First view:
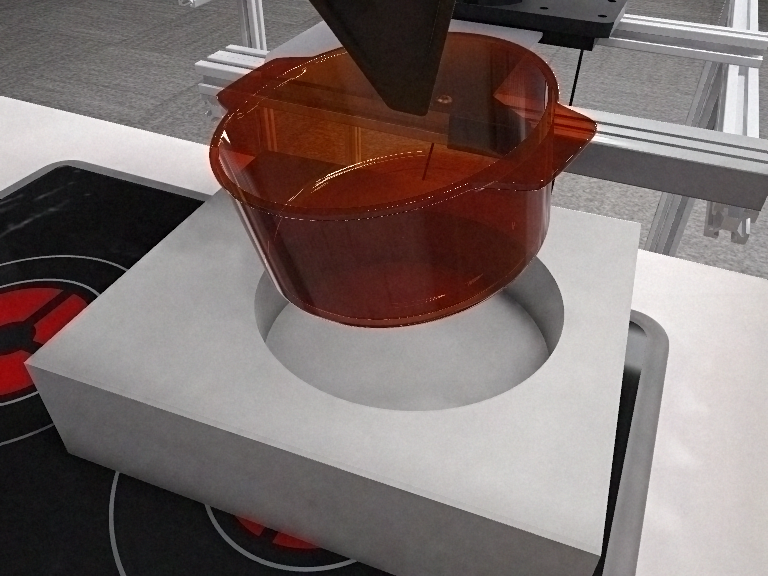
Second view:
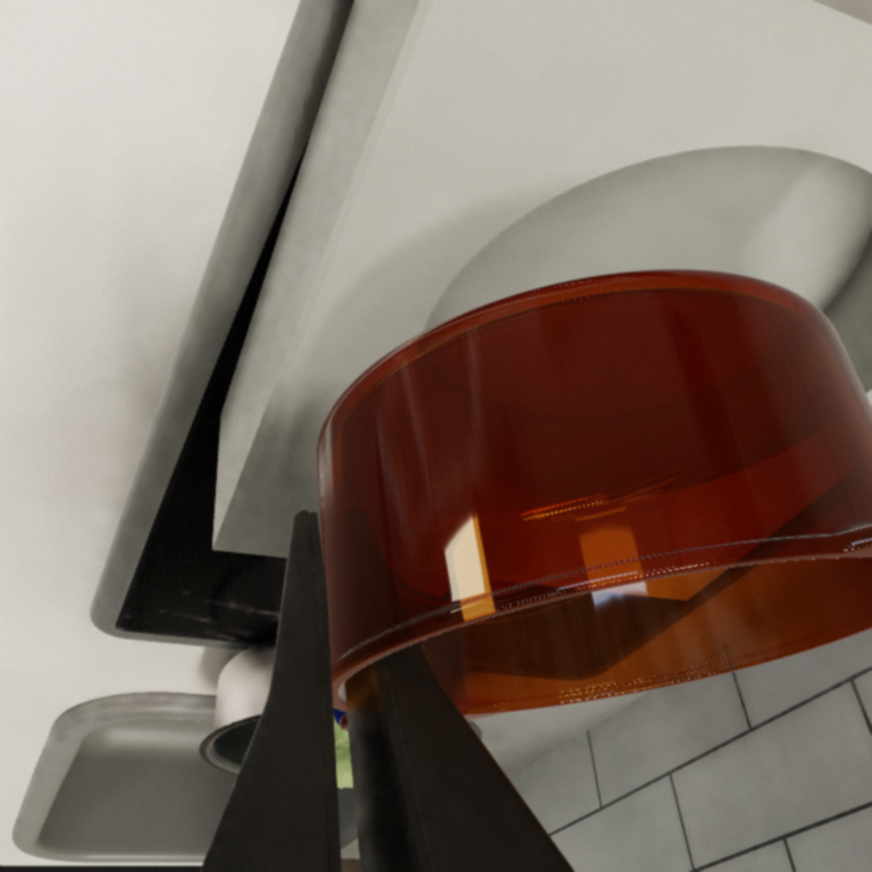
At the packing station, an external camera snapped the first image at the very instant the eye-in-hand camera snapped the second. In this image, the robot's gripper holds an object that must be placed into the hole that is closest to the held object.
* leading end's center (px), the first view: [404, 229]
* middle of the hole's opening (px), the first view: [408, 291]
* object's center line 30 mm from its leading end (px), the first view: [384, 137]
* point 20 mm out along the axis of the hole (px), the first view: [411, 230]
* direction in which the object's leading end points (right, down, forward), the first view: [0.19, 0.72, 0.67]
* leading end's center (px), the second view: [568, 412]
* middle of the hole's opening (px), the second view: [664, 361]
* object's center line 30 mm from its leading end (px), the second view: [612, 596]
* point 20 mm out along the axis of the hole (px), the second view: [696, 460]
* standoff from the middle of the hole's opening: 8.5 mm
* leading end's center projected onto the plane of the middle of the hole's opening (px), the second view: [559, 372]
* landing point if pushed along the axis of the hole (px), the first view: [403, 253]
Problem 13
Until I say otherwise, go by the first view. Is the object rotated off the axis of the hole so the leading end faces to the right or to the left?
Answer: right
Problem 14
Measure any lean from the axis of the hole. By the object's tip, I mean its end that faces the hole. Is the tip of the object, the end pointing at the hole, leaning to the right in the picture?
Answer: Yes
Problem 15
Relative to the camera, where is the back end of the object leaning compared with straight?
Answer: Toward the camera
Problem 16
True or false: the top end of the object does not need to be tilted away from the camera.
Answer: False
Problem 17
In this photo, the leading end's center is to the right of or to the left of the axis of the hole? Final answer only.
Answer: left
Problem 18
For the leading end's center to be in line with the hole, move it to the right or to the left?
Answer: right
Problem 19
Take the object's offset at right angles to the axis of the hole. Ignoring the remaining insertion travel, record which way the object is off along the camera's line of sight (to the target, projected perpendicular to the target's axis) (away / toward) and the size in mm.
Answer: Away, 17.3 mm
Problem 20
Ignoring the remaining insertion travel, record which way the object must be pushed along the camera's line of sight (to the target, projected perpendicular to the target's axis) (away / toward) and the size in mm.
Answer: Toward, 17.3 mm
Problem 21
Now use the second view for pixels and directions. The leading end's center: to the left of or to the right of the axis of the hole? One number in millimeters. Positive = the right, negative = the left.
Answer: -16.7
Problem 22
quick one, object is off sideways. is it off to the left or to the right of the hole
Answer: to the left
